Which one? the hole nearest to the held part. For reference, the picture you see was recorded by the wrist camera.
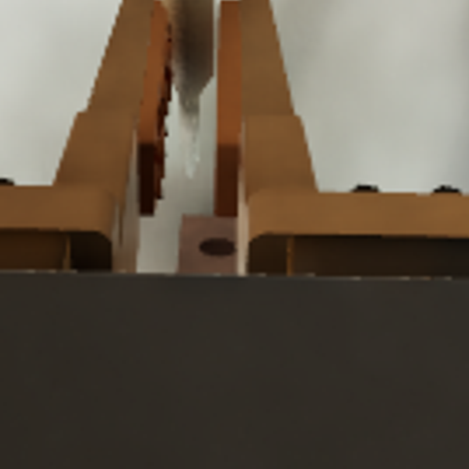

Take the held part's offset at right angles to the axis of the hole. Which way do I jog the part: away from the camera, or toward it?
away
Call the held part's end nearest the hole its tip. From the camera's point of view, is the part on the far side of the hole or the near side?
The near side
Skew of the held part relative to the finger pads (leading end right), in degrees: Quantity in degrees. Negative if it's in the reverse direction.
1
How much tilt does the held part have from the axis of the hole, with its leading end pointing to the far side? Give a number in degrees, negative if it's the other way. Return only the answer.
-5
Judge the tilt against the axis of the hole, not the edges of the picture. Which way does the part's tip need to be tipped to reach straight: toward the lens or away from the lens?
Away from the lens, by 5°.
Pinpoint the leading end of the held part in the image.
[190, 176]
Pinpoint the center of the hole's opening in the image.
[218, 247]
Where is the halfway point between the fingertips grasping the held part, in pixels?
[196, 32]
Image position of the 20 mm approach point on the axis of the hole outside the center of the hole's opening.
[218, 167]
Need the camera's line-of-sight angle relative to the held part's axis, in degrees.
53
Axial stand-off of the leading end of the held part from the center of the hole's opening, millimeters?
34.2 mm
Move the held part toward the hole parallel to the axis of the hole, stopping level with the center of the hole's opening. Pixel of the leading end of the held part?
[192, 323]
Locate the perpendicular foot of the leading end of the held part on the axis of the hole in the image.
[218, 104]
